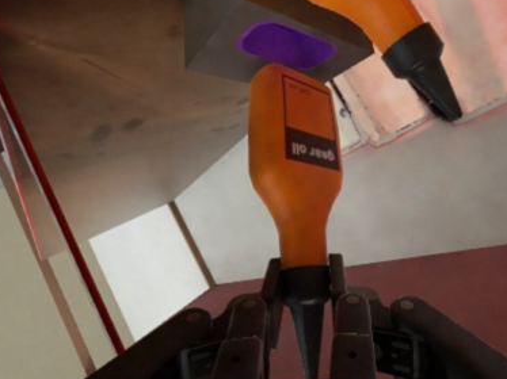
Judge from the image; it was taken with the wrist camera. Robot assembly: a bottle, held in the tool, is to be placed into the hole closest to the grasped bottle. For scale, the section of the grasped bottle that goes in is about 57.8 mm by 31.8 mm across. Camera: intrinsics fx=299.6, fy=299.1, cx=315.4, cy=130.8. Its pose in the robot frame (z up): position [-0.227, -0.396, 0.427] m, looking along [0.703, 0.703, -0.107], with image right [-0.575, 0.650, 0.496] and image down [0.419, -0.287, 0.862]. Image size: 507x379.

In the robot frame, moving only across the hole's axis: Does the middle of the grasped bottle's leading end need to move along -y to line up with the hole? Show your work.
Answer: Move right ≈ 1.6 mm, along [-0.59, 0.72, 0.37]
Move to the far side ≈ -24.4 mm, along [0.80, 0.58, 0.14]
y: 1.6 × 0.72 + -24.4 × 0.58 = -13.0 mm
Final answer: Yes
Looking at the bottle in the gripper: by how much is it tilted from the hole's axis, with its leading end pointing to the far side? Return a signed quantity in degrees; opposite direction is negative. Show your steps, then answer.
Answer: If it were straight, the bottle would be seen about 64° from end-on
It's seen about 51° from end-on
Its back end leans 64 - 51 = 13° to the near side, so its leading end points to the far side
Final answer: 13
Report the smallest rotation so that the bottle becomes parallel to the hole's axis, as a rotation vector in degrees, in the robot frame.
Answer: [-10, 8, 5]
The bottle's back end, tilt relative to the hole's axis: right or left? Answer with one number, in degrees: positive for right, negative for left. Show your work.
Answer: Leading end at (292, 85)
50 mm back along its center line: (296, 150)
If it were straight, that would be at (301, 155)
The difference has a component of 4.1 px left
At about 1.61 px/mm, that's 4.1 / 1.61 = 2.5 mm
Its back end leans asin(2.5 / 50) = 3° that way, so its leading end points right
Final answer: -3
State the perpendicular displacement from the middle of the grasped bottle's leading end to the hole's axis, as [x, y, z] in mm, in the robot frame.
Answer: [-20.5, -13.1, -2.8]
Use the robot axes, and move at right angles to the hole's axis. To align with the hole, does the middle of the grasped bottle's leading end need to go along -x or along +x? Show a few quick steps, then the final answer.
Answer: Move right ≈ 1.6 mm, along [-0.59, 0.72, 0.37]
Move to the far side ≈ -24.4 mm, along [0.80, 0.58, 0.14]
x: 1.6 × -0.59 + -24.4 × 0.8 = -20.5 mm
Final answer: -x
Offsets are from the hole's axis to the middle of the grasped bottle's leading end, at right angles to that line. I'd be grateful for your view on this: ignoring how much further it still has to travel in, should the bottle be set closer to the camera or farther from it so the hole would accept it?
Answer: closer
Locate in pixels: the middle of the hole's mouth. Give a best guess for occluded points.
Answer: (289, 48)
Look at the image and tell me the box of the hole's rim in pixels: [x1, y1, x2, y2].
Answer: [241, 23, 333, 67]
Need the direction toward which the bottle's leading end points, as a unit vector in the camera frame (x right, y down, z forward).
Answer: [-0.09, -0.86, 0.50]
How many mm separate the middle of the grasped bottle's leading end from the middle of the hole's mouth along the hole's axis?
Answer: 13.2 mm
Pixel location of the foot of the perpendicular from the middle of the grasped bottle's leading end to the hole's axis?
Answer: (292, 67)
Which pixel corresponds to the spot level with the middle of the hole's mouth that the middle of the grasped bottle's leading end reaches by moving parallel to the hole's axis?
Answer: (290, 68)
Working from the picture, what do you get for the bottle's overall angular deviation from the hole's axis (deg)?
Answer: 14
